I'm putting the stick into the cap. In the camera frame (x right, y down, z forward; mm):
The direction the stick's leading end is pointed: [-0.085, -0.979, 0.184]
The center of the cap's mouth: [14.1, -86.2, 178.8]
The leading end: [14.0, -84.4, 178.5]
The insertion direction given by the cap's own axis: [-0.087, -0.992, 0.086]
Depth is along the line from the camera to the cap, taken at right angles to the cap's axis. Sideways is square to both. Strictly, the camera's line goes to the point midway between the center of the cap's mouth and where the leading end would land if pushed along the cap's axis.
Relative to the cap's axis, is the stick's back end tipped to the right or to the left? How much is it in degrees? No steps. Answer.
1° right

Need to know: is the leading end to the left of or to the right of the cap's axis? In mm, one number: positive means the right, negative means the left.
-0.2

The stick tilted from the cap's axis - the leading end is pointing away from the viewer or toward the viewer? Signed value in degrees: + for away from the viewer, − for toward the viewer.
6
